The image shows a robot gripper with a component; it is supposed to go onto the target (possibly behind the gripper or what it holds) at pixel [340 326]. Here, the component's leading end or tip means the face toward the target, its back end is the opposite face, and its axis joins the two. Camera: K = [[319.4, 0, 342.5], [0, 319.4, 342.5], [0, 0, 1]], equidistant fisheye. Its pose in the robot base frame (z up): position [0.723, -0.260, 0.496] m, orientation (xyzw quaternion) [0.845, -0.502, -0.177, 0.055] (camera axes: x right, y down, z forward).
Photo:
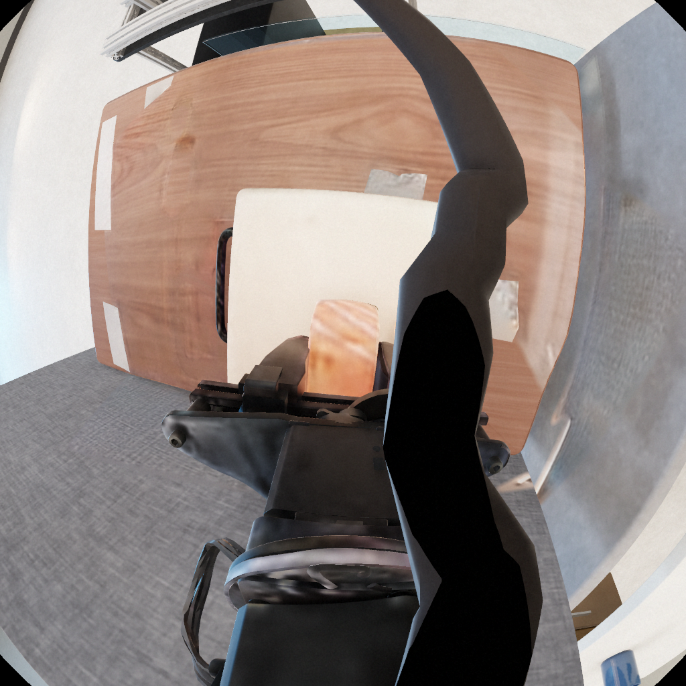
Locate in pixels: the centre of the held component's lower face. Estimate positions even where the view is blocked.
[342, 352]
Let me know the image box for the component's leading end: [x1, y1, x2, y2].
[309, 296, 378, 403]
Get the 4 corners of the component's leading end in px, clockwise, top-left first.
[315, 296], [378, 302], [366, 403], [309, 398]
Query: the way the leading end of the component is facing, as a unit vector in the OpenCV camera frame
[0.02, -0.26, 0.97]
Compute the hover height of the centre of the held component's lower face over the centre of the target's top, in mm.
23.4 mm
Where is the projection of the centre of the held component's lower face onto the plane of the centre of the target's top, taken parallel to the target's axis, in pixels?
[353, 339]
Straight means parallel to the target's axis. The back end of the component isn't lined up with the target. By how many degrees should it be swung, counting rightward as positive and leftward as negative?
-13°
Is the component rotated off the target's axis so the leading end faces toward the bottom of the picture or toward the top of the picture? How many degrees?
Down, 1°
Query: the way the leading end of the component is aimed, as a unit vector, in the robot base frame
[-0.12, 0.19, -0.97]
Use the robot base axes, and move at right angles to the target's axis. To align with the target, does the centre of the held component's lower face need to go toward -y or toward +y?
+y
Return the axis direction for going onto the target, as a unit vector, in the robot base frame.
[0.00, 0.00, -1.00]
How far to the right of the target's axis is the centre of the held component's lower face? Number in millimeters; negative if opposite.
+7.1
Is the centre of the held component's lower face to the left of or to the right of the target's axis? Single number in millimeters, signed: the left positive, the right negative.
-7.1
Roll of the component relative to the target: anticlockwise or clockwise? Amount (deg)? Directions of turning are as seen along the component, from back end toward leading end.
Anticlockwise, 3°
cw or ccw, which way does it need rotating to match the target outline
cw
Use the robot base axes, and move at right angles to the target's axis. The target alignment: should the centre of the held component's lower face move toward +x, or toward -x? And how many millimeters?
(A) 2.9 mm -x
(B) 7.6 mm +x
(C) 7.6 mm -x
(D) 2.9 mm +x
D
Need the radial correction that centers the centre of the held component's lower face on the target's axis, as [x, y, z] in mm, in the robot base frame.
[2.9, 9.5, 0.0]
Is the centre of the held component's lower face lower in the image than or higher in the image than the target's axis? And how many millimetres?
Lower, 6.9 mm
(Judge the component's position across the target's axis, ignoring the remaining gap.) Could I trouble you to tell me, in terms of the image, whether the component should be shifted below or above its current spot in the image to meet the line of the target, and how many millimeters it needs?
Above, 6.9 mm
